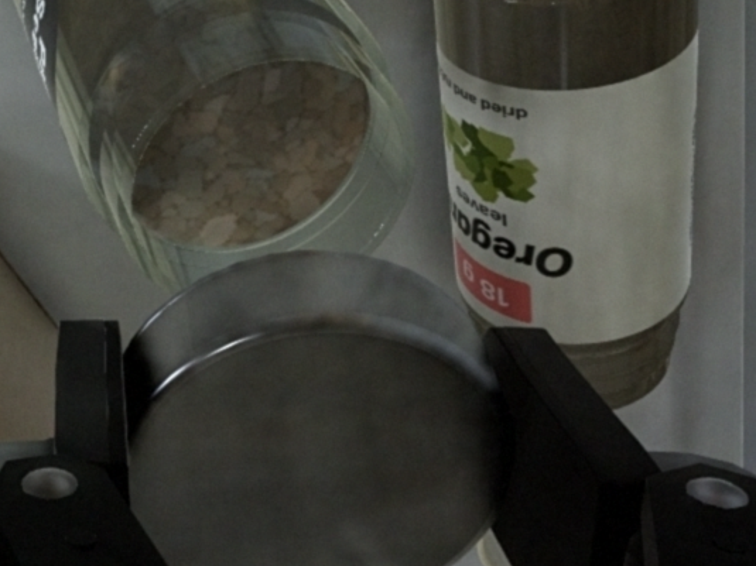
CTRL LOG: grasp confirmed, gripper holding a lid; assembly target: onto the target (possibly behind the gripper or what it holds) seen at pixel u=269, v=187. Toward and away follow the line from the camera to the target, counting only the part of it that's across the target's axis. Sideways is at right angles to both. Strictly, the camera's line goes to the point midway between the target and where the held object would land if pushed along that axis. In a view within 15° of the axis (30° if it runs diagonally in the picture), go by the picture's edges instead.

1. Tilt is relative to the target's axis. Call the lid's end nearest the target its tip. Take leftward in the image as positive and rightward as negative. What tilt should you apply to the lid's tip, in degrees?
9°
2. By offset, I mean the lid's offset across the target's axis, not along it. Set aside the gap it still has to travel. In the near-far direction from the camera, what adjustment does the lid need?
Move it nearer the camera.
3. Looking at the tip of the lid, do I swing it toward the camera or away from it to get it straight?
Toward
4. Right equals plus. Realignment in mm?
9 mm
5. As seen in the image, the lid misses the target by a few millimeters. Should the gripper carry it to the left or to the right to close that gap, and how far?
To the right, 9 mm
